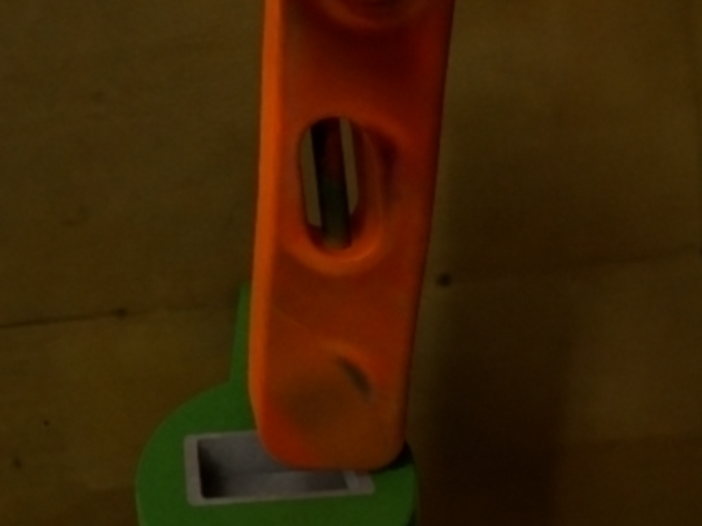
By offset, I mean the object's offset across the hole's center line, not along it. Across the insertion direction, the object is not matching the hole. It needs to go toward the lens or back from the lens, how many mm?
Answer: Toward the lens, 2 mm.
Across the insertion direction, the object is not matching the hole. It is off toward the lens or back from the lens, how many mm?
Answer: Back from the lens, 2 mm.
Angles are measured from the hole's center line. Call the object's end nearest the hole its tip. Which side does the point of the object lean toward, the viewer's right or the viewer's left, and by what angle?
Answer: The viewer's left, 8.3°
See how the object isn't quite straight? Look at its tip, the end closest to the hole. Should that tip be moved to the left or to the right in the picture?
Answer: Right
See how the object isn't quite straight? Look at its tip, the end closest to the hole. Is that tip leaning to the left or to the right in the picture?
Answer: Left
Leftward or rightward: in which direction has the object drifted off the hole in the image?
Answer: Rightward
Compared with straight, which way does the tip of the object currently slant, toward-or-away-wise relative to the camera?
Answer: Away from the camera
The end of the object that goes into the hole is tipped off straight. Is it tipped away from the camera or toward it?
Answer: away
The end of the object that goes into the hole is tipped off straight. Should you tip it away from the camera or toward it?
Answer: toward
